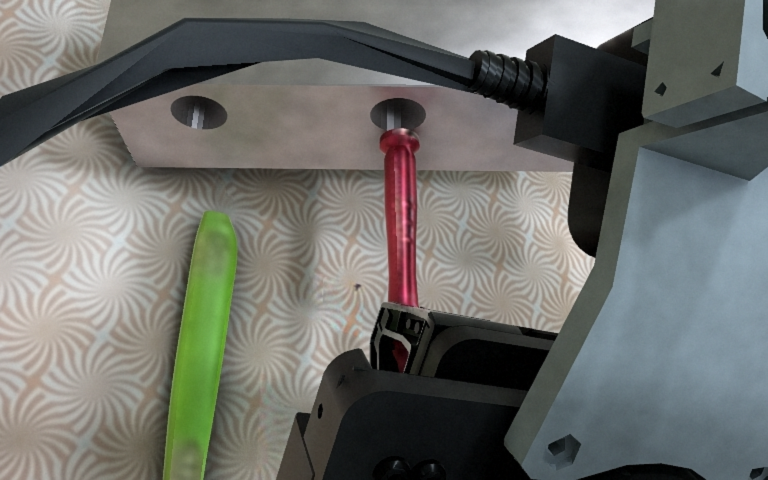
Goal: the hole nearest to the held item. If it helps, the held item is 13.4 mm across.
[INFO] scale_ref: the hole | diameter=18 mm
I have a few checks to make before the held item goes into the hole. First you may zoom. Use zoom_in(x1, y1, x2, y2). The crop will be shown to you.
zoom_in(280, 70, 490, 280)
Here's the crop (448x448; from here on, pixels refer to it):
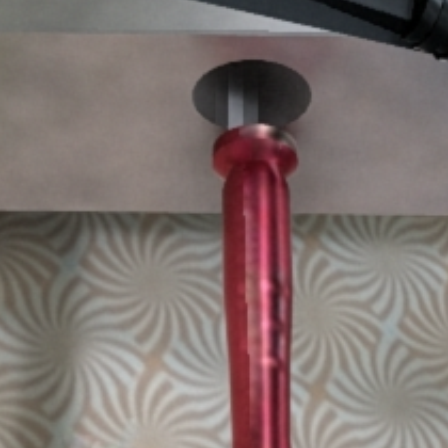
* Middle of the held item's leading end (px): [254, 145]
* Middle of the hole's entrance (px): [251, 97]
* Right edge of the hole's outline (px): [311, 96]
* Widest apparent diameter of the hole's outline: 119 px
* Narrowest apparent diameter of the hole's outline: 72 px
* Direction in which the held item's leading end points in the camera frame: [-0.01, -0.88, 0.48]
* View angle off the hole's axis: 53 degrees
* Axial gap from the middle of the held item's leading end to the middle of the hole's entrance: 0.8 mm
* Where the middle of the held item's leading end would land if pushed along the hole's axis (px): [254, 140]
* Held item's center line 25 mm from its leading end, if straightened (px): [255, 282]
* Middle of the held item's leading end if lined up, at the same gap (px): [251, 101]

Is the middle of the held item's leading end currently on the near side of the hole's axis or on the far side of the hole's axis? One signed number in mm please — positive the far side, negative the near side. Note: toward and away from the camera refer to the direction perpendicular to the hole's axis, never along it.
11.4

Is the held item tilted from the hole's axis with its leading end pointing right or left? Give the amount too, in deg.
Left, 1 degree
